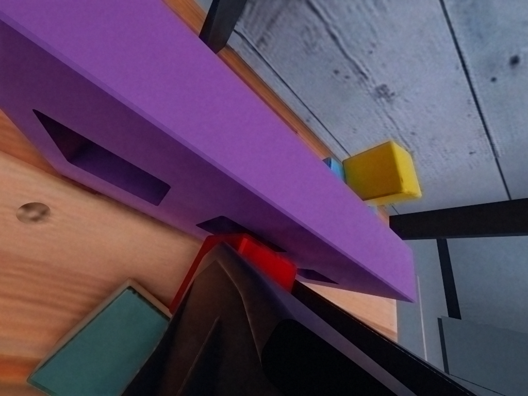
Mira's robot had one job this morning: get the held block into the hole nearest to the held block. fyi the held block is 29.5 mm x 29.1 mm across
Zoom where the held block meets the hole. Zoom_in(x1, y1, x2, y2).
zoom_in(120, 140, 370, 390)
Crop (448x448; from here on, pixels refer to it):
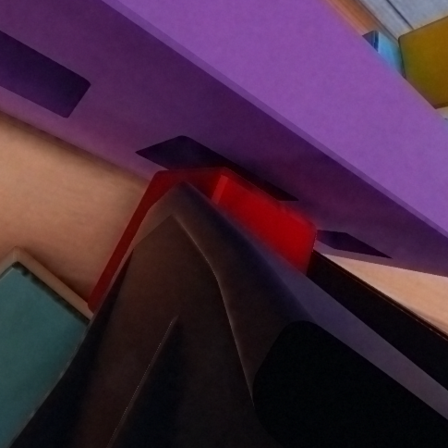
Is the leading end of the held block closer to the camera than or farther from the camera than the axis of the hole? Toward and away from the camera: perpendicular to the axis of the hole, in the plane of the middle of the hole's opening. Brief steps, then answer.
Leading end at [234, 195], hole at [211, 174]
Gap along the axis ≈ 3.1 mm
Pushed straight in, it lands at [238, 182]
Its miss has a component of 2.0 px closer to the camera
Scale that way ≈ 1.02 px/mm
Offset = 2.0 / 1.02 = 2.0 mm
Answer: closer
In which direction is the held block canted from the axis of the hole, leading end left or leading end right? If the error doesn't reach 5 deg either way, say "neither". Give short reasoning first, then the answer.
Leading end at [234, 195]
10 mm back along its center line: [217, 239]
If it were straight, that would be at [218, 240]
The difference has a component of 1.1 px left
At about 4.6 px/mm, that's 1.1 / 4.6 = 0.2 mm
Its tail end leans asin(0.2 / 10) = 1° that way, so its leading end points right
Answer: neither
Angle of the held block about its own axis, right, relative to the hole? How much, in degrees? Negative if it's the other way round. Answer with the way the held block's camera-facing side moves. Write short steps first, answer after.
Across its leading end, its midline runs from [185, 166] to [275, 220]
Matched to the hole, that would run from [182, 166] to [278, 220]
So it's rolled about 5° right
Answer: 5
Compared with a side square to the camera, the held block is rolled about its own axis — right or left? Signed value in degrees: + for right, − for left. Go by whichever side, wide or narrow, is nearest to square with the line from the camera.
35
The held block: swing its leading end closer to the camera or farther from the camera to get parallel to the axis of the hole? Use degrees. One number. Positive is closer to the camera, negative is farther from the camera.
1
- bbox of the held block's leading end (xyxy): [155, 163, 321, 225]
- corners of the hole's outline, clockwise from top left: [133, 152], [184, 134], [301, 200], [228, 199]
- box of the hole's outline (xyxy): [133, 134, 301, 200]
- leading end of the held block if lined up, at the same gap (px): [206, 187]
